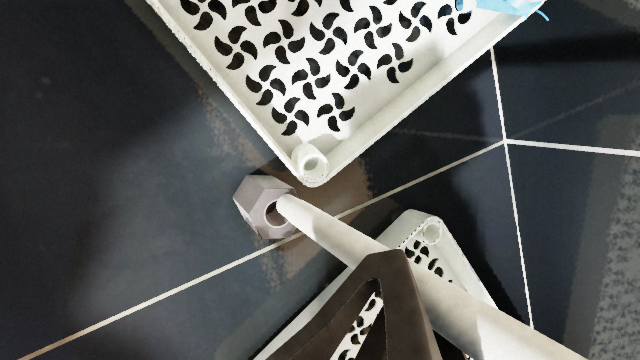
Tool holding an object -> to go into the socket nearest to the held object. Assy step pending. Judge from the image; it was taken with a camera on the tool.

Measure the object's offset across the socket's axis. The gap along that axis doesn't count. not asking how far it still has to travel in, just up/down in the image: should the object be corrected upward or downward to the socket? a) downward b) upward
a
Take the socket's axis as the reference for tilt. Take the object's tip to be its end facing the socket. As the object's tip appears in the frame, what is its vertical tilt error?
Tip tilted up
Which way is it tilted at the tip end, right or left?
left
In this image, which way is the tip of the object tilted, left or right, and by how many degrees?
Left, 4 degrees
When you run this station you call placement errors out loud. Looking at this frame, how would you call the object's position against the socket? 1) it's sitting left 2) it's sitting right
2
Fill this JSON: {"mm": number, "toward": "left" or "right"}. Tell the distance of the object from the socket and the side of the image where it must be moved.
{"mm": 5, "toward": "left"}
